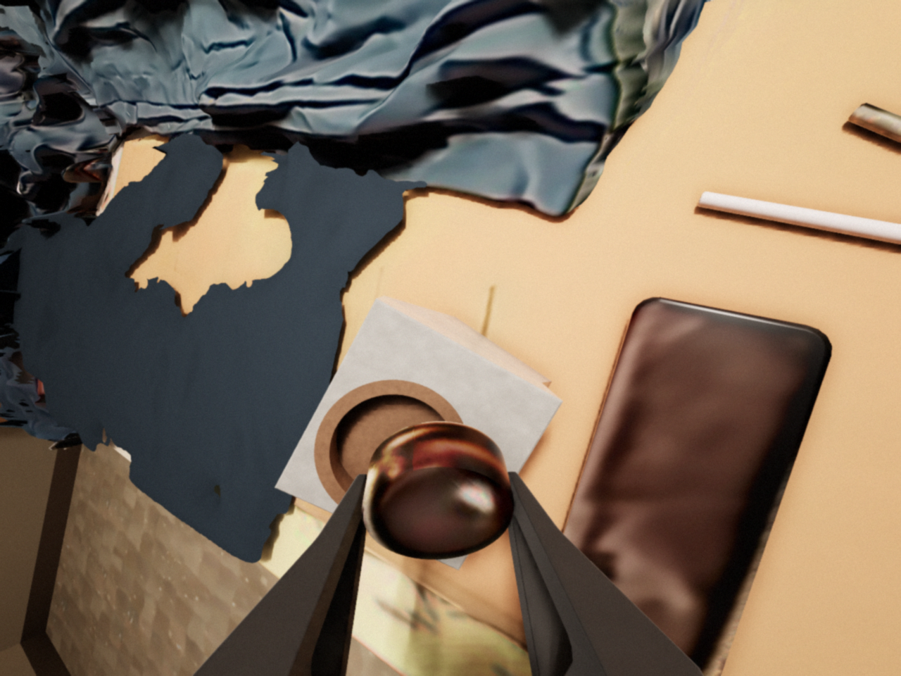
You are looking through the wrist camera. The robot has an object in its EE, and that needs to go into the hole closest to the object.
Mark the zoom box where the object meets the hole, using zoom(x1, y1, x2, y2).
zoom(270, 240, 600, 570)
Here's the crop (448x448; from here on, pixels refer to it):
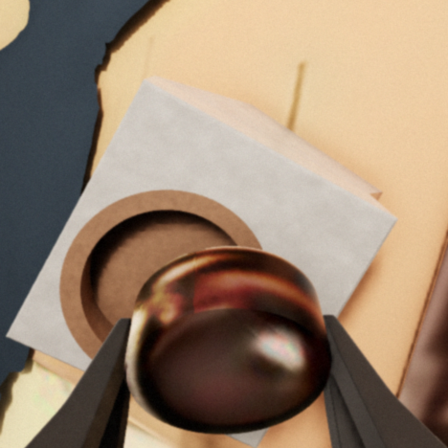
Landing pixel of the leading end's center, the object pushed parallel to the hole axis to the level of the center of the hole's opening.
(225, 287)
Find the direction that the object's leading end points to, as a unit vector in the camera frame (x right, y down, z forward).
[-0.05, -0.50, 0.87]
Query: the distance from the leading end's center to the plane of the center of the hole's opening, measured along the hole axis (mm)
16.3 mm
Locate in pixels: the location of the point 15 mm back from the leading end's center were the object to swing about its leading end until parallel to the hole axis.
(229, 343)
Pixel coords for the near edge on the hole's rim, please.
(171, 209)
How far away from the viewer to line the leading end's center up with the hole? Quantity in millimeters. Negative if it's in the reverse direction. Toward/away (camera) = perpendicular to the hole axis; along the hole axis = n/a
1.9
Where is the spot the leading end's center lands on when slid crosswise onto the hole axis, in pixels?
(161, 318)
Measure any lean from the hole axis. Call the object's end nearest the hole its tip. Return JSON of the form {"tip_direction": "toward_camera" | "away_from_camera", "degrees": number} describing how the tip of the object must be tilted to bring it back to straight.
{"tip_direction": "away_from_camera", "degrees": 21}
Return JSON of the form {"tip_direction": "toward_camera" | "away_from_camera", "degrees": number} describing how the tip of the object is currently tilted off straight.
{"tip_direction": "toward_camera", "degrees": 21}
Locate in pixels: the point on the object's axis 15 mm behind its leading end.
(228, 360)
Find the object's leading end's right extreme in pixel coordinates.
(317, 315)
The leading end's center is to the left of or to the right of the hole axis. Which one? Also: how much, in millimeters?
right, 19.0 mm
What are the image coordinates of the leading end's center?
(227, 313)
